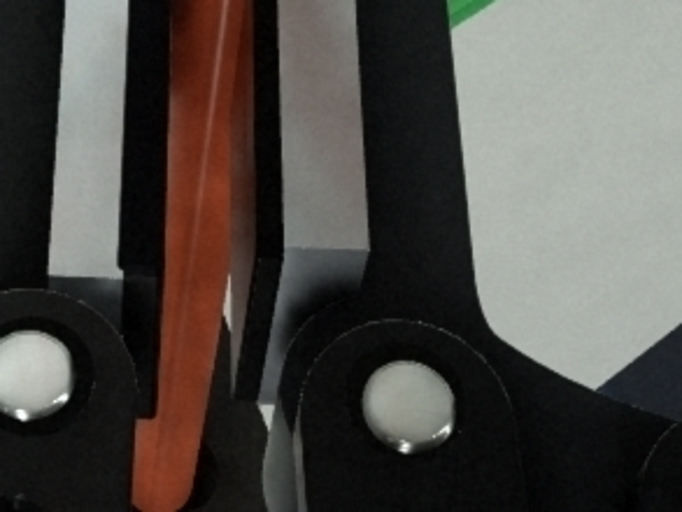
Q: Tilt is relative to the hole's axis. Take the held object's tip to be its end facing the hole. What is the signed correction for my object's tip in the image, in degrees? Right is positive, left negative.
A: -2°
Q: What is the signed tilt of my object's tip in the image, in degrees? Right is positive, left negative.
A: 2°
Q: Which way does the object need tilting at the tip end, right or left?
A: Left
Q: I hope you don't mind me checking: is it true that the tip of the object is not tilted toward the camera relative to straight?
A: No
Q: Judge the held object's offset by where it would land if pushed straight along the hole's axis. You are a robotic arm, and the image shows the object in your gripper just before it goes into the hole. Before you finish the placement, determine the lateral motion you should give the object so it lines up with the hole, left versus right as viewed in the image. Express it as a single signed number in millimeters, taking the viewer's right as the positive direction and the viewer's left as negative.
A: +2 mm
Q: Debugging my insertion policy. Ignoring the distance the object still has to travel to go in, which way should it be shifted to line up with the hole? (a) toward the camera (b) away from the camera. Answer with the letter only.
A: b
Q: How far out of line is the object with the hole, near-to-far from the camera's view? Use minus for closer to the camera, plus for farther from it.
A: -2 mm
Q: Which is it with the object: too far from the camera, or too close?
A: Too close to the camera, 2 mm.
